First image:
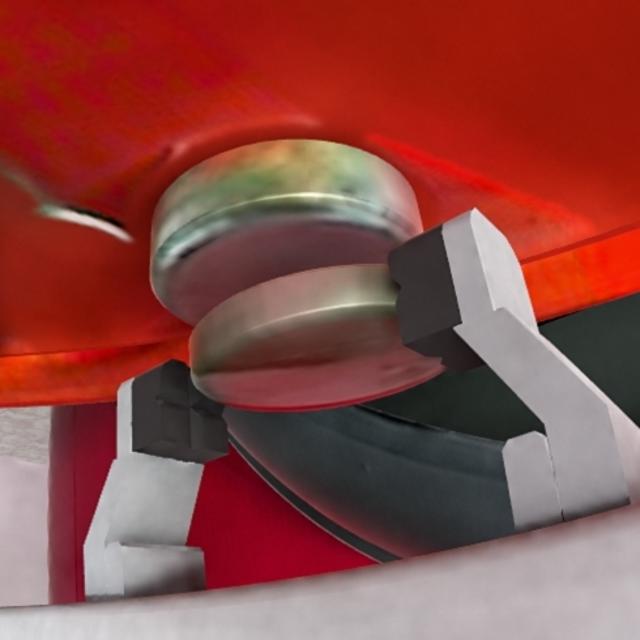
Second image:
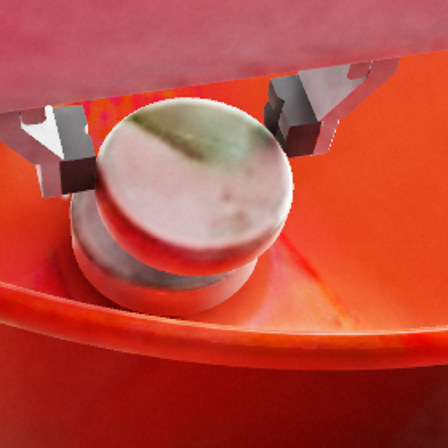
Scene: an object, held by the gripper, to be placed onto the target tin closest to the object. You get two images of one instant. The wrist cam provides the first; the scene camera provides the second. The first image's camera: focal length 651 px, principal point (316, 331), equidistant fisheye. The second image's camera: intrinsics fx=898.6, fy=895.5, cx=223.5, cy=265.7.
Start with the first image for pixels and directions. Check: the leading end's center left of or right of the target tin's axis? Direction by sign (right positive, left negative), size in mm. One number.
6.4
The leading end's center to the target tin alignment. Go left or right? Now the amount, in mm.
left, 6.4 mm
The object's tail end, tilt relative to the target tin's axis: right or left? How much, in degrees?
right, 2.7°
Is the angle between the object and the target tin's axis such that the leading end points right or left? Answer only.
left
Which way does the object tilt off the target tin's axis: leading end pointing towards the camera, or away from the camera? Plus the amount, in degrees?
towards, 3.2°
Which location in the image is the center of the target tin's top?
(290, 283)
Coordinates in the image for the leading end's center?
(328, 330)
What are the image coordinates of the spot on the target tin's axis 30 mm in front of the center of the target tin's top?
(304, 425)
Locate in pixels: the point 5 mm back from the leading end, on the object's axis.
(332, 354)
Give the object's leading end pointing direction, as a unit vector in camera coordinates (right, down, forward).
[-0.15, -0.91, 0.38]
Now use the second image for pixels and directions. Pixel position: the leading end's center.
(192, 191)
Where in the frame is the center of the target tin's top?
(168, 208)
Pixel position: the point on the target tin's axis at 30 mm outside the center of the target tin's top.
(173, 142)
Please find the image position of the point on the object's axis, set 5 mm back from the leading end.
(194, 181)
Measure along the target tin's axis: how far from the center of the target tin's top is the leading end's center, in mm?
11.5 mm
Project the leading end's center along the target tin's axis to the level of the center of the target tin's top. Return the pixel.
(190, 215)
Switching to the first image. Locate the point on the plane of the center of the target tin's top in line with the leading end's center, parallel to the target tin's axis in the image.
(322, 279)
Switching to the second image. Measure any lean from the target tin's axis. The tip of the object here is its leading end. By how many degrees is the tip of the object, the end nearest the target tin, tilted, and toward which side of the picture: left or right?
1.6° to the left
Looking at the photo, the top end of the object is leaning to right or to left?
right
